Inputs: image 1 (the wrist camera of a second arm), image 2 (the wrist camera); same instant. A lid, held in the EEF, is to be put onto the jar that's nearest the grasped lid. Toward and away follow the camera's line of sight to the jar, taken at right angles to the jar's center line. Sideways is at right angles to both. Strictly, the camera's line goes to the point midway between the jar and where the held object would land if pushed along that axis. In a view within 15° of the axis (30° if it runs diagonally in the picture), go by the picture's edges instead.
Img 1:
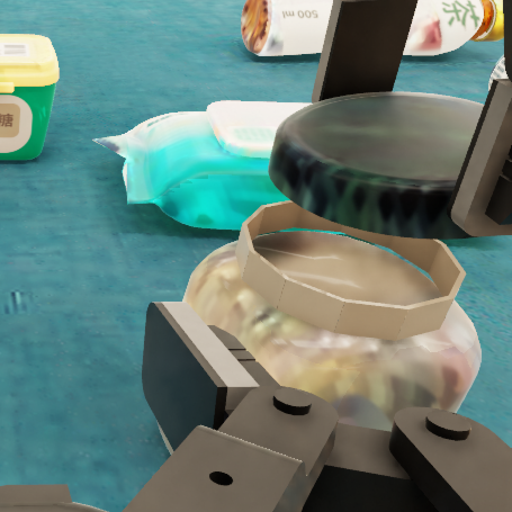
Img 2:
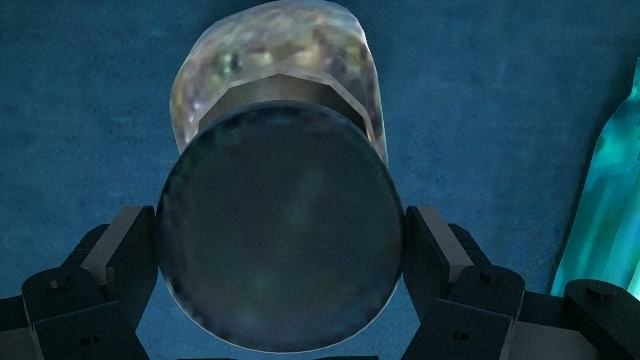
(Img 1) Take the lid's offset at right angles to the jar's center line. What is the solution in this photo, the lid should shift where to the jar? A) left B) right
A
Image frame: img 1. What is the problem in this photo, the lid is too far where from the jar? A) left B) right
B
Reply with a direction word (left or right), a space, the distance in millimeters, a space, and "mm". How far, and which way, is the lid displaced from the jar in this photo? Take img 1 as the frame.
right 5 mm
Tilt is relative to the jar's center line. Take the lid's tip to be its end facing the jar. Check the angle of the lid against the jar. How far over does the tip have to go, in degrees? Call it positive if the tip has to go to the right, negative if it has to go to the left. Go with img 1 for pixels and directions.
-4°
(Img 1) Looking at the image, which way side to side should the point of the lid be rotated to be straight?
Left
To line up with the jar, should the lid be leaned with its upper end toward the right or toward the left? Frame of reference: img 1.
Its upper end should be leaned toward the right.
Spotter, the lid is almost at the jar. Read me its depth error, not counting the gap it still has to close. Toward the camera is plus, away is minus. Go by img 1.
-4 mm
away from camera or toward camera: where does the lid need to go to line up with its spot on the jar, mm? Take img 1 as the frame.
toward camera, 4 mm
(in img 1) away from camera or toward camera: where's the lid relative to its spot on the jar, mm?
away from camera, 4 mm
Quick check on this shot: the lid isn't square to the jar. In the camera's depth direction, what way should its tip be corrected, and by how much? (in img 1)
Toward the camera, 3°
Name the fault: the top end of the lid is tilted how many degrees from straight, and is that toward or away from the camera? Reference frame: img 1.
3 degrees toward the camera
